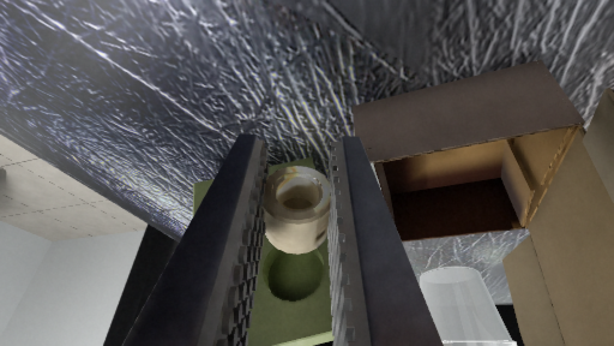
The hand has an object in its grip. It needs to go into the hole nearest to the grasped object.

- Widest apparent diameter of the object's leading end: 64 px
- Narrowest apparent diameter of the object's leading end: 55 px
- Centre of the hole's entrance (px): (293, 268)
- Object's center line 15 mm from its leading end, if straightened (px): (289, 200)

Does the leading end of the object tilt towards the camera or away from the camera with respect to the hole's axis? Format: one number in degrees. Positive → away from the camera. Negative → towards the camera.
-4

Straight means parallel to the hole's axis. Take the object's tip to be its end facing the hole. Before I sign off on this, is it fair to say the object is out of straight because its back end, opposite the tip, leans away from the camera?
Yes
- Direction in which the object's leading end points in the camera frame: [-0.03, 0.68, 0.74]
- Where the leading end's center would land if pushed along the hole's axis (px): (306, 260)
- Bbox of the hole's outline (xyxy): [262, 239, 324, 300]
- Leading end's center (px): (296, 226)

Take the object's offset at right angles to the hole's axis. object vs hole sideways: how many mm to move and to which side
5.7 mm, left

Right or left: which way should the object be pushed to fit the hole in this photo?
It should be pushed to the left.
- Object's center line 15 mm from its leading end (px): (297, 194)
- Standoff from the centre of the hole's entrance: 29.6 mm
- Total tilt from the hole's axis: 10 degrees
